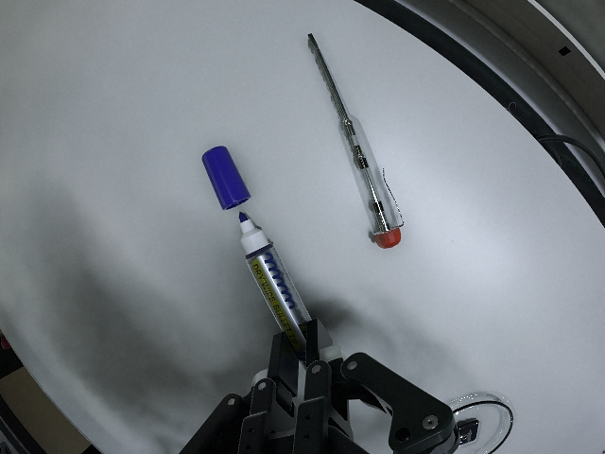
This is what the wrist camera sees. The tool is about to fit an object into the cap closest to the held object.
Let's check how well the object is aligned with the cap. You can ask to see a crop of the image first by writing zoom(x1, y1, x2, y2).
zoom(190, 180, 290, 280)
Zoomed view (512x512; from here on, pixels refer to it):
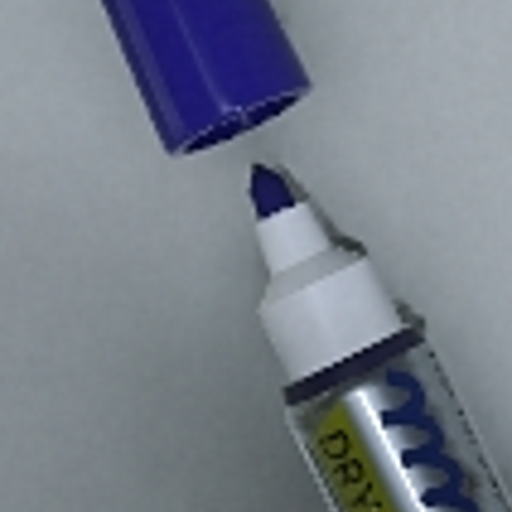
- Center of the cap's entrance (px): (241, 123)
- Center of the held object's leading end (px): (254, 160)
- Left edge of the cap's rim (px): (182, 152)
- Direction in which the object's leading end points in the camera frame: [-0.43, -0.90, -0.03]
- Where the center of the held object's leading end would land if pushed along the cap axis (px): (236, 123)
